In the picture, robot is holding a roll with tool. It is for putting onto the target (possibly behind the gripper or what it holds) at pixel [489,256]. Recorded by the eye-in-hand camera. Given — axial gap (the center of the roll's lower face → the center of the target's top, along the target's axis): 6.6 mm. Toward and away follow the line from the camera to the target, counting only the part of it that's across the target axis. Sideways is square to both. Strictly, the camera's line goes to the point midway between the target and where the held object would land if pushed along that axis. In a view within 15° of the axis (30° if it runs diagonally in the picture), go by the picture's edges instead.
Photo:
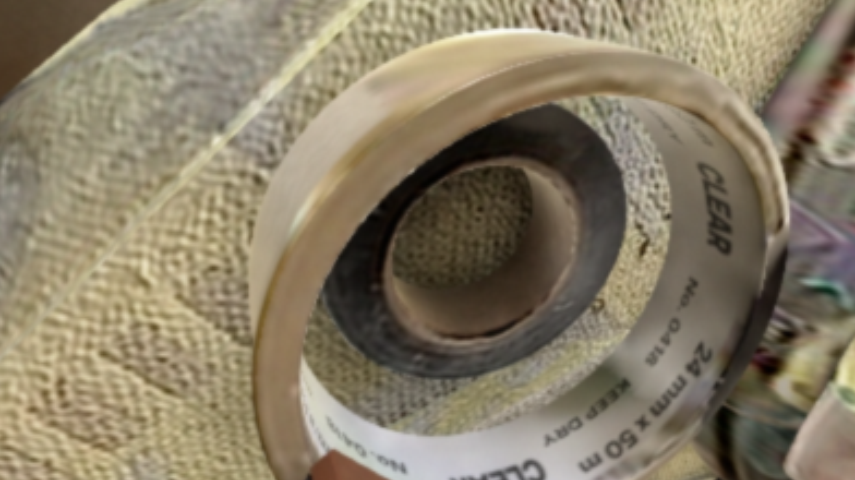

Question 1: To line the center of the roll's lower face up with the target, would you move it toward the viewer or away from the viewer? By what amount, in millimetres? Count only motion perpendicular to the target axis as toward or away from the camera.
0 mm
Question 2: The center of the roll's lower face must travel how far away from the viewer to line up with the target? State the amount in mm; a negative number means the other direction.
0
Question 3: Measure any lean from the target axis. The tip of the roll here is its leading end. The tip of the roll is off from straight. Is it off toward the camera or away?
away
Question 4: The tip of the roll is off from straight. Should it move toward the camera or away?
toward
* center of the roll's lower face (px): (500, 275)
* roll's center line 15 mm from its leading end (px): (530, 315)
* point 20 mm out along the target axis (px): (532, 310)
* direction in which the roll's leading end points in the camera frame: [-0.37, -0.43, 0.83]
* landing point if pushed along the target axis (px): (487, 259)
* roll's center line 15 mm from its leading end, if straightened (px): (533, 319)
